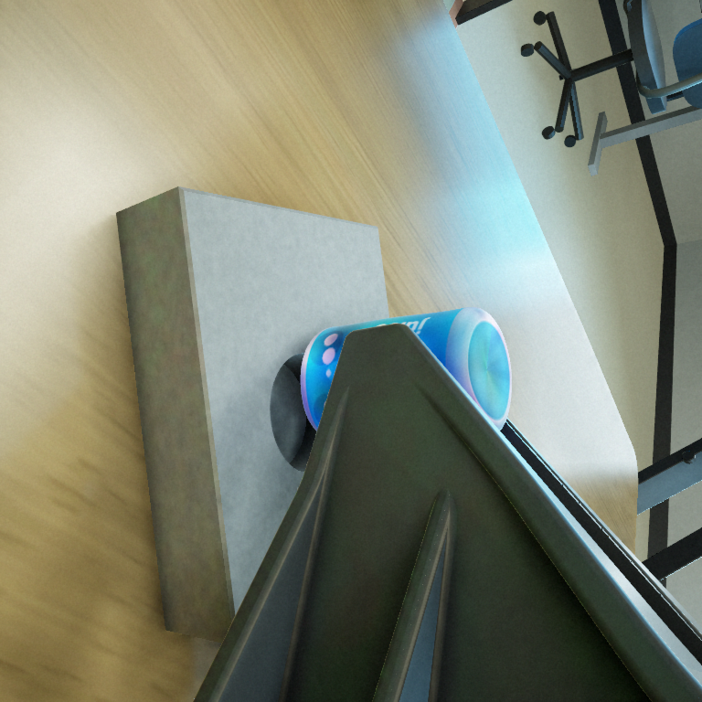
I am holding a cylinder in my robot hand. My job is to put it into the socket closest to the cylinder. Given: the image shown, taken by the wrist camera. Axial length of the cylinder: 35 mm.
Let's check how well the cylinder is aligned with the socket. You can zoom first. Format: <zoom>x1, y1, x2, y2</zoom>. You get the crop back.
<zoom>120, 200, 530, 610</zoom>
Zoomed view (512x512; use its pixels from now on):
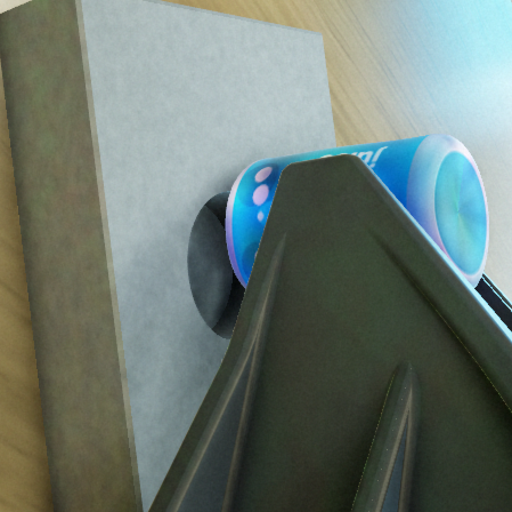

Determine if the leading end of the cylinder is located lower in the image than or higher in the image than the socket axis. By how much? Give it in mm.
Higher, 5 mm

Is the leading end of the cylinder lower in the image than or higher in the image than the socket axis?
Higher

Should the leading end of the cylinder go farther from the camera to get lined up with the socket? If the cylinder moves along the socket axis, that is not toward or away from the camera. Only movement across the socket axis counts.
No

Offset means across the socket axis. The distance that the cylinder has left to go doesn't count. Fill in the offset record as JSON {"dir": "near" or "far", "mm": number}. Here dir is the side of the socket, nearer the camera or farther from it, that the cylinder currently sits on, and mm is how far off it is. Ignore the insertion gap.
{"dir": "far", "mm": 2}

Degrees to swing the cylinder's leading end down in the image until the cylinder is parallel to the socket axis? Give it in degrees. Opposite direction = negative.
+1
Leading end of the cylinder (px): (259, 231)
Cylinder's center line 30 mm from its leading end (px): (431, 217)
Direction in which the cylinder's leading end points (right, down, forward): [-0.80, 0.10, 0.59]
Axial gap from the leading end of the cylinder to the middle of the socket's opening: 3 mm
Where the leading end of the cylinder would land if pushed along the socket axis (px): (243, 232)
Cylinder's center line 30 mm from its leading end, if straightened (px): (431, 212)
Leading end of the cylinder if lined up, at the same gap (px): (253, 263)
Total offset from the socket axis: 6 mm
